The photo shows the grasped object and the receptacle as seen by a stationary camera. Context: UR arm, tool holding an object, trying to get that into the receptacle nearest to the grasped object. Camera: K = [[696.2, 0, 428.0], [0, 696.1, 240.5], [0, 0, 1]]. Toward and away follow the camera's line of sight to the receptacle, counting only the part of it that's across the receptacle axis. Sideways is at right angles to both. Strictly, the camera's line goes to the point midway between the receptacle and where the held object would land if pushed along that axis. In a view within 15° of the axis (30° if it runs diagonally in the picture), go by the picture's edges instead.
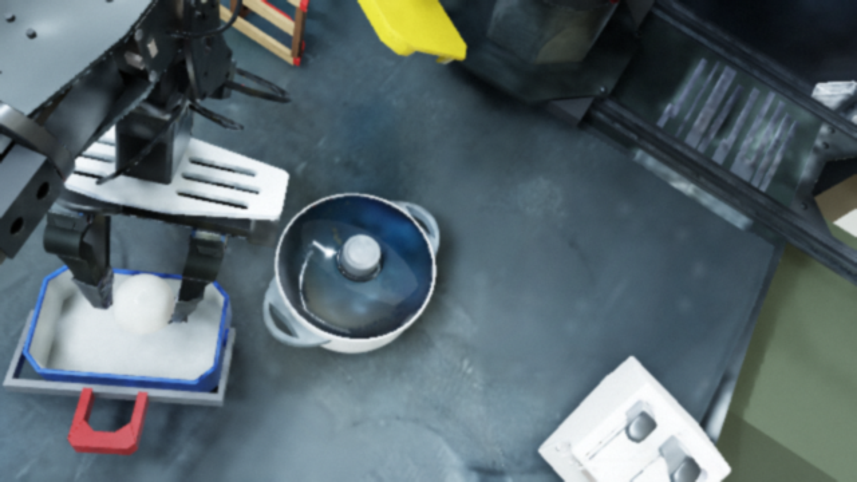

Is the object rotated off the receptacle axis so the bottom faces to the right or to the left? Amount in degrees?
Left, 14°

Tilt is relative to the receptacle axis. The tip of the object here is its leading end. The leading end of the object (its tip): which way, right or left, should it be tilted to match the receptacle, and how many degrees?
Right, 14°

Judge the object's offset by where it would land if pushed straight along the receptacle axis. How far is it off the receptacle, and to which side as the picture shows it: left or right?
11.2 mm to the right

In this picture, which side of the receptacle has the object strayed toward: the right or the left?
It has strayed toward the right.

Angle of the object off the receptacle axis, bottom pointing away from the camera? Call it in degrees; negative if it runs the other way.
-12

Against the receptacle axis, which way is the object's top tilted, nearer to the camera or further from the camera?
Further
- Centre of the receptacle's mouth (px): (130,323)
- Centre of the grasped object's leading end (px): (144,310)
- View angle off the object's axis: 36°
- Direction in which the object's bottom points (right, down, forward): [-0.28, 0.65, 0.70]
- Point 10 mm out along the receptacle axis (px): (127,318)
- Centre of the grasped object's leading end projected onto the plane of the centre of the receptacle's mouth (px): (147,317)
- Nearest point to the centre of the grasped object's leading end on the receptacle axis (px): (126,316)
